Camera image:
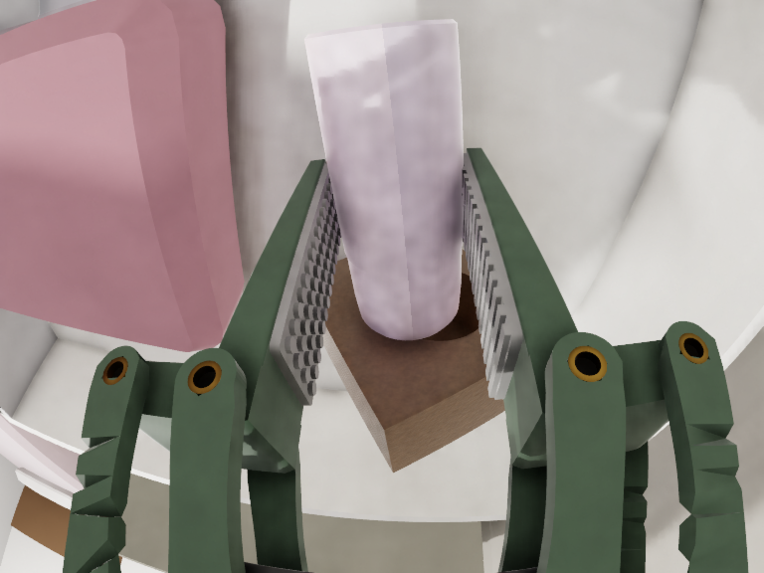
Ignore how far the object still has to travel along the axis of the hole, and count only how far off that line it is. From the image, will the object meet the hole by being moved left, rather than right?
No
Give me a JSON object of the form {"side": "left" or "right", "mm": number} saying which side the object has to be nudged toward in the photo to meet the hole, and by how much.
{"side": "right", "mm": 11}
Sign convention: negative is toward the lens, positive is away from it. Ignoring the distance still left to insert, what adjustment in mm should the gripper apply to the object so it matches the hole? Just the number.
5
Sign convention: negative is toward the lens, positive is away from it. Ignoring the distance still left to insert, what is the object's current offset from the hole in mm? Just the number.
-5
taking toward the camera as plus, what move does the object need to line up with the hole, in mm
-5 mm
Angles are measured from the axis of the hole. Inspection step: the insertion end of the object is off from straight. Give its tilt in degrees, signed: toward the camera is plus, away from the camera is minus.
1.8°
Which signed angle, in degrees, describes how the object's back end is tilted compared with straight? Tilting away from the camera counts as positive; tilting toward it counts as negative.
+1.8°
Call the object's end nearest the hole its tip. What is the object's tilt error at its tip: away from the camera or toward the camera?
The tip is off by 1.8° toward the camera.
